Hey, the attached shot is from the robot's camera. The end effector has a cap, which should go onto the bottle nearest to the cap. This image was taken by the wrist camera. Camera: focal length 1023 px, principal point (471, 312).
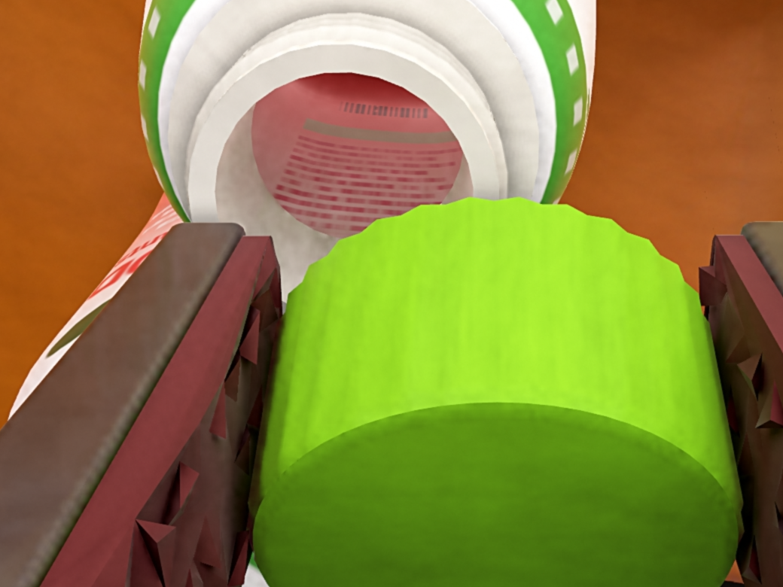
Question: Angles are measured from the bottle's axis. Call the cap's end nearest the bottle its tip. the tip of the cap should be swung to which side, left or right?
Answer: left
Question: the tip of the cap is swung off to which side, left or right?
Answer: right
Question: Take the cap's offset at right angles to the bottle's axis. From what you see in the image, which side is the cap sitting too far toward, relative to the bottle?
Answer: The right
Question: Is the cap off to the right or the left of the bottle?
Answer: It's off to the right.
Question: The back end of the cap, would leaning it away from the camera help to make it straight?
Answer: No
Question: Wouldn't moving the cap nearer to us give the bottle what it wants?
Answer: Yes
